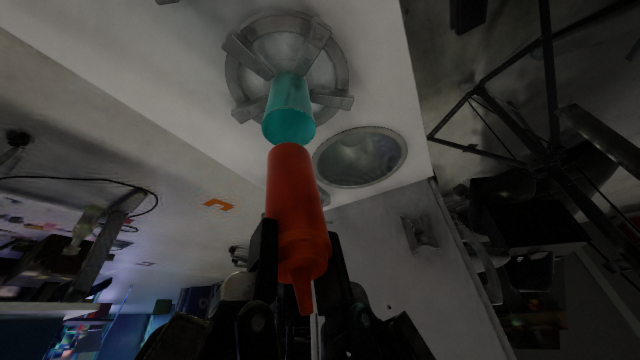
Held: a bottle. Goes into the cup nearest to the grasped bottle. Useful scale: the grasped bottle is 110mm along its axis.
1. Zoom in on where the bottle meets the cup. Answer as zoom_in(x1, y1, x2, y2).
zoom_in(160, 70, 450, 360)
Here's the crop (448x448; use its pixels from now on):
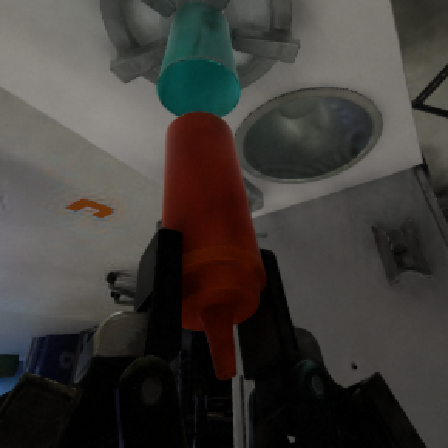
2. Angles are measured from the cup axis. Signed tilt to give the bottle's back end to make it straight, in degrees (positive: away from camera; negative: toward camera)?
+12.6°
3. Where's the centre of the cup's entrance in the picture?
(199, 93)
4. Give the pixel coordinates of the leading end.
(199, 138)
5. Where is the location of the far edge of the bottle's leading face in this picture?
(199, 163)
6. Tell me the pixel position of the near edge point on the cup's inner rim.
(199, 60)
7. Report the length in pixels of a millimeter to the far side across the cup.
1.3
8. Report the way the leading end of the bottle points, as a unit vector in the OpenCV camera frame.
[-0.11, -0.68, 0.73]
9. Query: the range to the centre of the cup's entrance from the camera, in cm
19.5 cm
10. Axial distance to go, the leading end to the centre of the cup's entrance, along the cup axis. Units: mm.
34.5 mm
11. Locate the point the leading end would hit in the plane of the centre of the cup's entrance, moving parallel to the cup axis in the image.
(200, 93)
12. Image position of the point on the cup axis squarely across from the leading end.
(198, 138)
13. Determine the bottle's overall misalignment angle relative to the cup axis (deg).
12.6°
